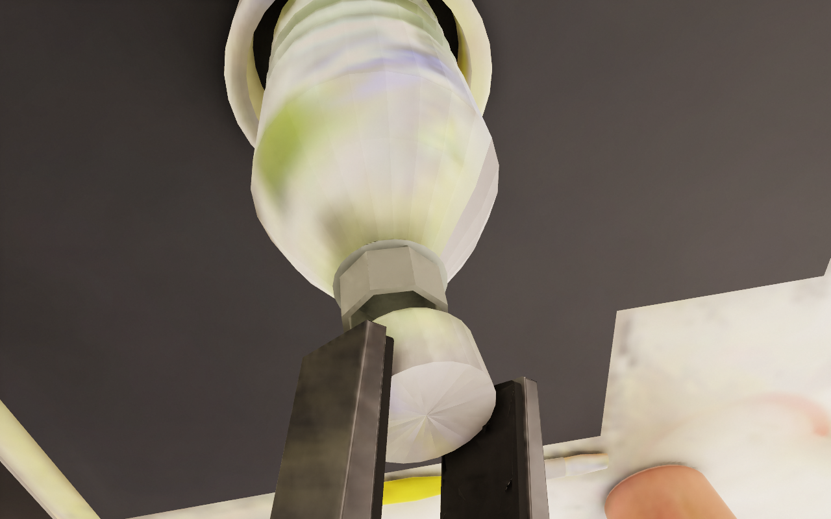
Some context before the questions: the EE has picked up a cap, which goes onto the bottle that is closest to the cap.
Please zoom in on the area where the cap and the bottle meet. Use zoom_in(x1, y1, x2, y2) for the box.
zoom_in(310, 240, 540, 470)
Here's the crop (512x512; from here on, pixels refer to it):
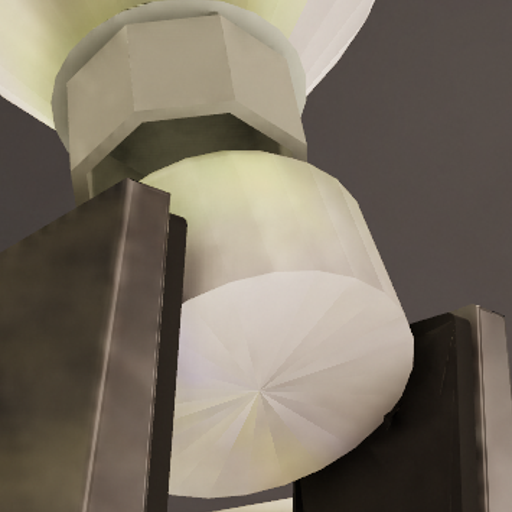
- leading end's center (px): [212, 257]
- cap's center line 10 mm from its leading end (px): [240, 335]
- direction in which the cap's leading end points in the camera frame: [-0.25, -0.57, 0.78]
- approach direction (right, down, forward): [-0.12, -0.62, 0.78]
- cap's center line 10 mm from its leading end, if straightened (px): [224, 340]
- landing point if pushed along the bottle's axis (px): [208, 228]

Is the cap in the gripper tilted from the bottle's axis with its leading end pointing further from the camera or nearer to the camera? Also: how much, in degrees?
1° further

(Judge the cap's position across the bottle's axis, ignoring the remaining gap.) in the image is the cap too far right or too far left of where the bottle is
too far right

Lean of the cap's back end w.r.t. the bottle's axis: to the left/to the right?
right

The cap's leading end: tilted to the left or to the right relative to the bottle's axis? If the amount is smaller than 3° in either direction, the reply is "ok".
left

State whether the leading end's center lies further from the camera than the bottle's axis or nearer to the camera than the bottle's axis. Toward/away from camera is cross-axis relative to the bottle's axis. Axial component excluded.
further

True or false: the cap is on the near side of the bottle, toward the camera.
False
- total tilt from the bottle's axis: 8°
